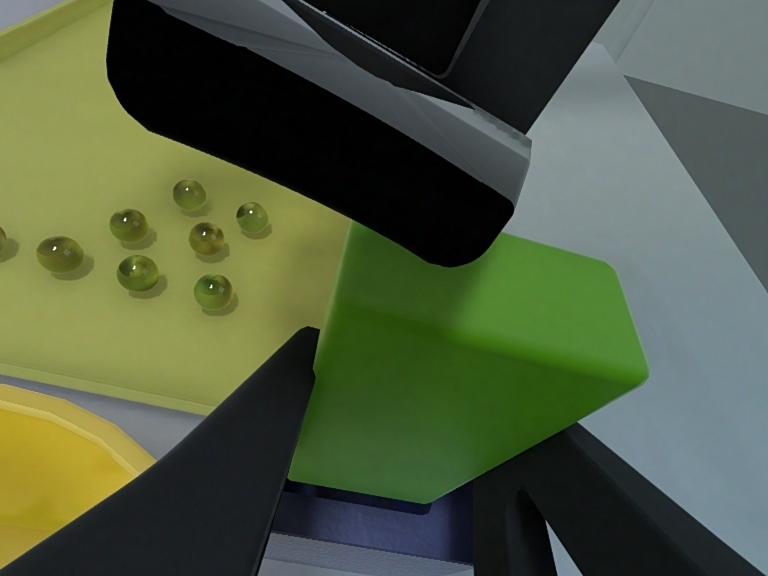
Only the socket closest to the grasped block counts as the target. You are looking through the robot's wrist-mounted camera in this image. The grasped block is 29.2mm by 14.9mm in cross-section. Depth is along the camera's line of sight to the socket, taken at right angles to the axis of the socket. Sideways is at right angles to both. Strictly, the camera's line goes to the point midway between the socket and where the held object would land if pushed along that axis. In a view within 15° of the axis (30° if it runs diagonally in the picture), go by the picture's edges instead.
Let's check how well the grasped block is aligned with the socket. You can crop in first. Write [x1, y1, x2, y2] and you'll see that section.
[210, 106, 680, 576]
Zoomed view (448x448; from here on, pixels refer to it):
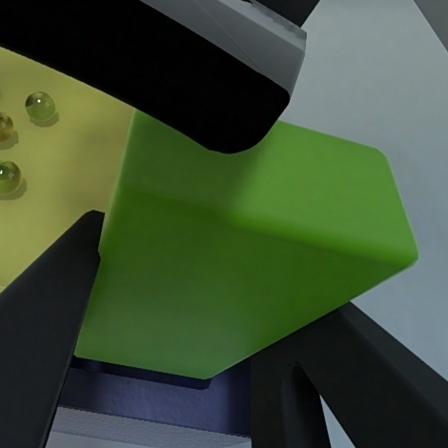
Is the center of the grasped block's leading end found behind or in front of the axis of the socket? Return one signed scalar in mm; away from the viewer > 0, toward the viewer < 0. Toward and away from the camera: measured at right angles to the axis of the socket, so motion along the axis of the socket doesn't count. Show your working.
Bottom at (145, 331), socket at (143, 336)
Gap along the axis ≈ 3.4 mm
Pushed straight in, it lands at (142, 336)
Its miss has a component of 0.5 px toward the viewer
Scale that way ≈ 4.68 px/mm
Offset = 0.5 / 4.68 = 0.1 mm
Answer: -0.1
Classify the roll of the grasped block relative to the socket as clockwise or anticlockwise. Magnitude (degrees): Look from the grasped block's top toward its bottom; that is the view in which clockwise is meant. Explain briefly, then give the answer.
Across its bottom, its midline runs from (77, 318) to (210, 344)
Matched to the socket, that would run from (77, 318) to (210, 345)
So it's rolled about 1° anticlockwise
Answer: 1° anticlockwise
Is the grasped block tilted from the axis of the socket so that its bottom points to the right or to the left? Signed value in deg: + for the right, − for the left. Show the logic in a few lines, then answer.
Bottom at (145, 331)
50 mm back along its center line: (243, 207)
If it were straight, that would be at (221, 197)
The difference has a component of 24.6 px to the right
At about 9.0 px/mm, that's 24.6 / 9.0 = 2.7 mm
Its top leans asin(2.7 / 50) = 3° that way, so its bottom points to the left
Answer: -3
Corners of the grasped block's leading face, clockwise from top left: (85, 285), (211, 310), (209, 381), (68, 356)
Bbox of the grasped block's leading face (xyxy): [68, 285, 211, 381]
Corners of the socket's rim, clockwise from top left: (82, 286), (213, 311), (210, 391), (61, 365)
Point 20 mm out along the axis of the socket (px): (162, 303)
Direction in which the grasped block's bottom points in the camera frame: [-0.26, 0.59, 0.76]
